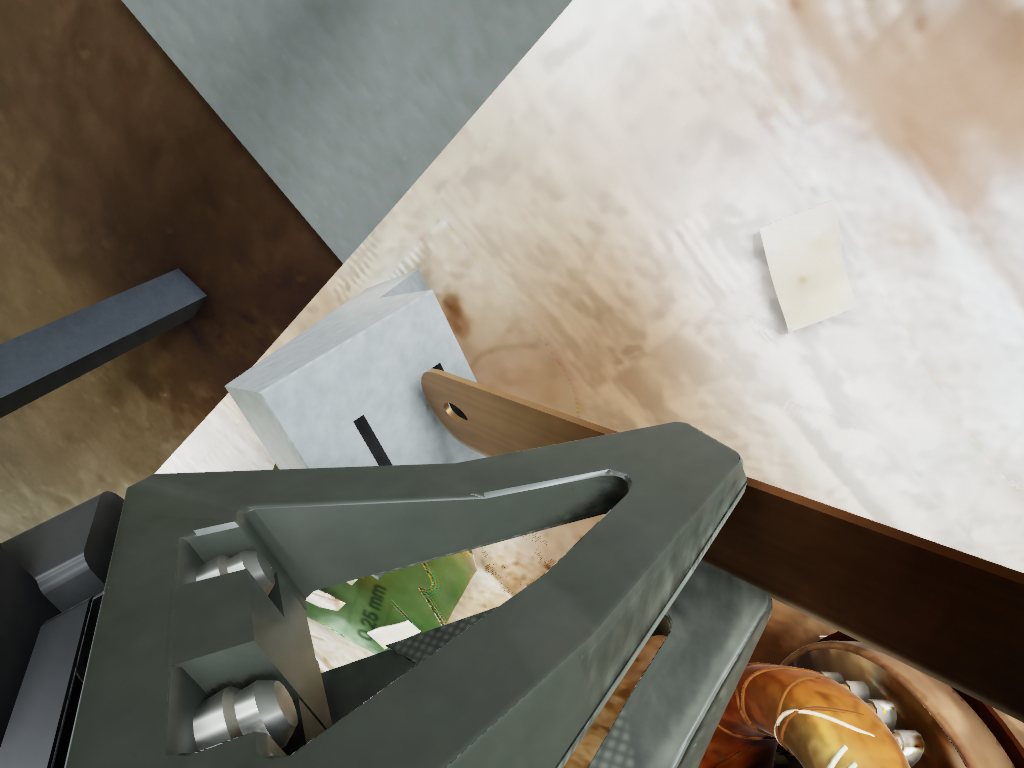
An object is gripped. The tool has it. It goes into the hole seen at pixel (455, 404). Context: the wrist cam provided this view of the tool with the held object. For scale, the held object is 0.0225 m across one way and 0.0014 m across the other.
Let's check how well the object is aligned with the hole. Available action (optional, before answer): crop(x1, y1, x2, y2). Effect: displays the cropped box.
crop(360, 260, 610, 510)
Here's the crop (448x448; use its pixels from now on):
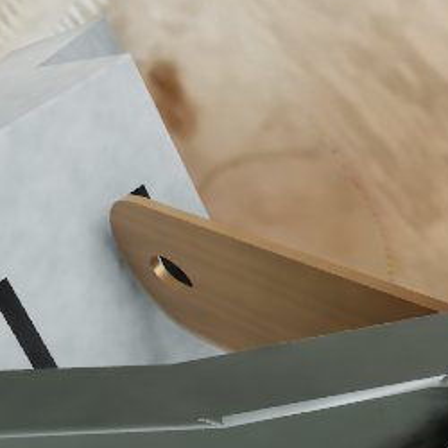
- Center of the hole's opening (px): (171, 258)
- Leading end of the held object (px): (123, 249)
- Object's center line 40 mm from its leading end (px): (308, 328)
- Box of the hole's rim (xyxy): [127, 183, 211, 331]
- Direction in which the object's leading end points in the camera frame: [-0.63, -0.21, 0.75]
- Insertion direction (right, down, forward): [-0.62, -0.04, 0.79]
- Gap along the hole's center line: 2 mm
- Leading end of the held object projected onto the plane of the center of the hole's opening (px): (114, 248)
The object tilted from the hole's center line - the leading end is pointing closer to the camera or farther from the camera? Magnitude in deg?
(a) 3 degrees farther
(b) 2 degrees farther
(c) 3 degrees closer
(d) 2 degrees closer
c
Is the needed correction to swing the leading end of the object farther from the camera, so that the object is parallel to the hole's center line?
Yes
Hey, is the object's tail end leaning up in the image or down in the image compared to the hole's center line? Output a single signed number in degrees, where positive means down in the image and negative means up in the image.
+9
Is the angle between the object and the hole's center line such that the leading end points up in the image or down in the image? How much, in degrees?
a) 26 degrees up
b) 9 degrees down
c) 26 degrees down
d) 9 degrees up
d
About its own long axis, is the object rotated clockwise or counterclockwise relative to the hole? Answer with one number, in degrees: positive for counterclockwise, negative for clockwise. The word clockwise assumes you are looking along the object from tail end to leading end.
+1
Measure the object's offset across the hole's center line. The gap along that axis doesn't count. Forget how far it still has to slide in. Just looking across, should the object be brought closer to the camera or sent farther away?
farther away
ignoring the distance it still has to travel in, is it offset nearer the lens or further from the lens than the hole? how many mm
nearer the lens, 10 mm
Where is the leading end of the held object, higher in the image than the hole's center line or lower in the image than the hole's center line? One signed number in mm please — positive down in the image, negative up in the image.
0
